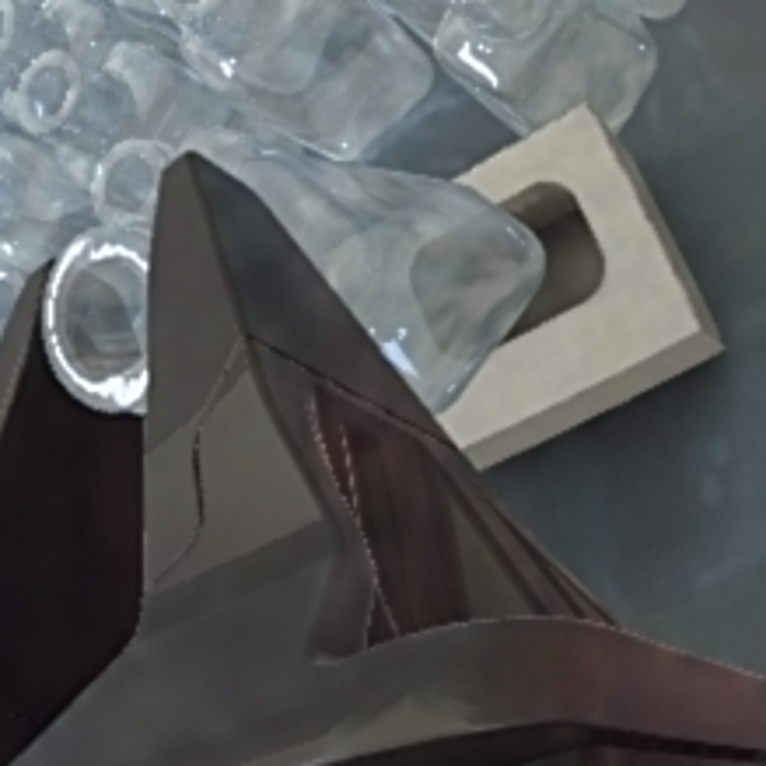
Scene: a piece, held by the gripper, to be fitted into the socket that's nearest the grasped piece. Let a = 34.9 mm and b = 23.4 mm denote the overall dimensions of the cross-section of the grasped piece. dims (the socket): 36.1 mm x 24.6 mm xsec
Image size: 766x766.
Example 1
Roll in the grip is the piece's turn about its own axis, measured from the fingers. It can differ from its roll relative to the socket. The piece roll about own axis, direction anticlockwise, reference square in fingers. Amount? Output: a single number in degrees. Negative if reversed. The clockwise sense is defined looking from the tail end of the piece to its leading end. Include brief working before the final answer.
Across its leading end, its midline runs from (390, 383) to (508, 212)
Square in the fingers, that would run from (366, 352) to (535, 244)
So it's rolled about 23° anticlockwise
=> 23

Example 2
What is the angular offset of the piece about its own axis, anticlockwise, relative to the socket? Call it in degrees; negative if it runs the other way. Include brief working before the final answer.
Across its leading end, its midline runs from (390, 383) to (508, 212)
Matched to the socket, that would run from (364, 347) to (538, 249)
So it's rolled about 26° anticlockwise
=> 26

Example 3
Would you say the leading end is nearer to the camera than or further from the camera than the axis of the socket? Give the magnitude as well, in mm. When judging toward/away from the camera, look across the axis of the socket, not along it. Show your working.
Leading end at (448, 300), socket at (505, 271)
Gap along the axis ≈ 30.3 mm
Pushed straight in, it lands at (503, 319)
Its miss has a component of 16.8 px nearer to the camera
Scale that way ≈ 5.08 px/mm
Offset = 16.8 / 5.08 = 3.3 mm
=> 3.3 mm nearer

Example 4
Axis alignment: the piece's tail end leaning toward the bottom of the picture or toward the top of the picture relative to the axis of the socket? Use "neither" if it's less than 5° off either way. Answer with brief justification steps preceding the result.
Leading end at (448, 300)
50 mm back along its center line: (281, 310)
If it were straight, that would be at (303, 251)
The difference has a component of 63.2 px toward the bottom of the picture
At about 8.49 px/mm, that's 63.2 / 8.49 = 7.4 mm
Its tail end leans asin(7.4 / 50) = 9° that way, so its leading end points toward the top of the picture
=> down

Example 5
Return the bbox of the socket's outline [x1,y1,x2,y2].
[409, 182, 606, 360]

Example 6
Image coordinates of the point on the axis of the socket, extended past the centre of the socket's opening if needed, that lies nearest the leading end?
(450, 245)
